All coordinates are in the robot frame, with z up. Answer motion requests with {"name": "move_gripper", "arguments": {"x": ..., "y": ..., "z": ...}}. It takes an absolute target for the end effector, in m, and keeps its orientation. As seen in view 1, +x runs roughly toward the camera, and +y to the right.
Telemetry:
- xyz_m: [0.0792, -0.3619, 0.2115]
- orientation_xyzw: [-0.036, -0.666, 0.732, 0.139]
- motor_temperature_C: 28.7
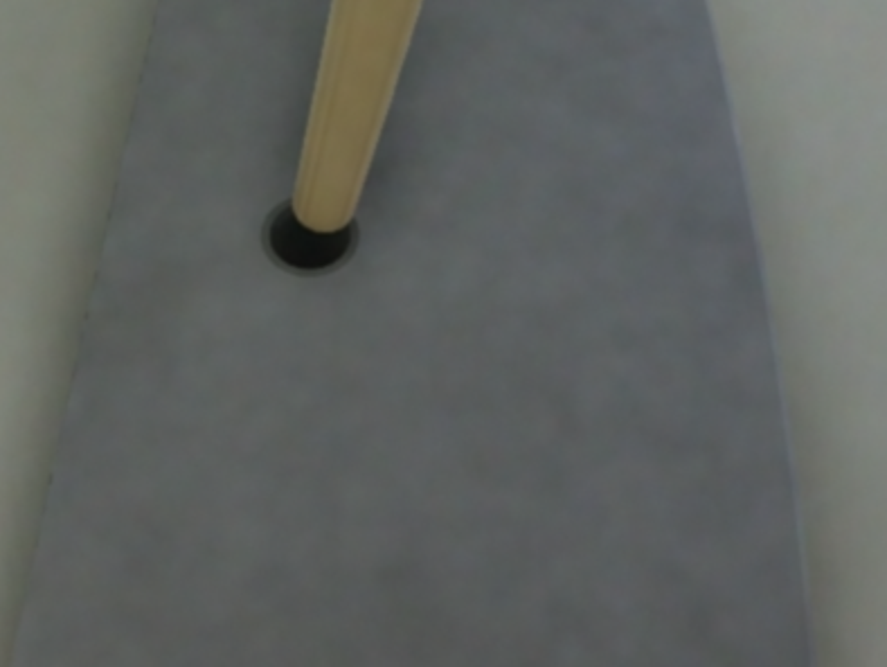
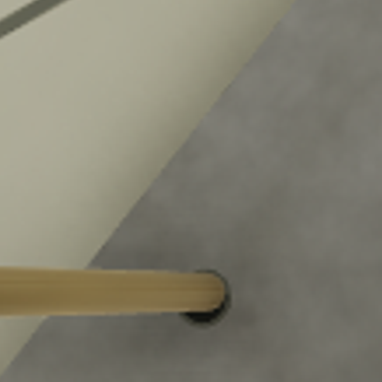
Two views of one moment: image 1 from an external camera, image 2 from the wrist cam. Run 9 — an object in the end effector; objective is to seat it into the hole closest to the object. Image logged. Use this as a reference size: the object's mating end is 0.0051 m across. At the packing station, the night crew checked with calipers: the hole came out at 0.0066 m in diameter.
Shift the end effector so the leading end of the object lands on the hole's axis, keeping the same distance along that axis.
{"name": "move_gripper", "arguments": {"x": 0.0803, "y": -0.3631, "z": 0.2115}}

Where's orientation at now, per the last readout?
[-0.036, -0.666, 0.732, 0.139]
